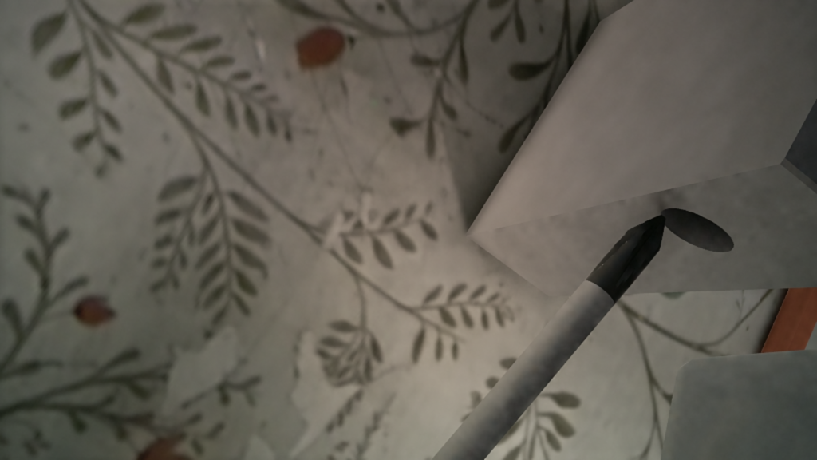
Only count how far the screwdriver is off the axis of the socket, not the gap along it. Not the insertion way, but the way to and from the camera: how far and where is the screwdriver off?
1.0 mm too far from the camera

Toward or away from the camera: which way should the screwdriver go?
Toward the camera

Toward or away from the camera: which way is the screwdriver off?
Away from the camera

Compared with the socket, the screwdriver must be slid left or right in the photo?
Right

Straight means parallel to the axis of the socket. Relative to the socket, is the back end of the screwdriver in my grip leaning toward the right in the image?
No
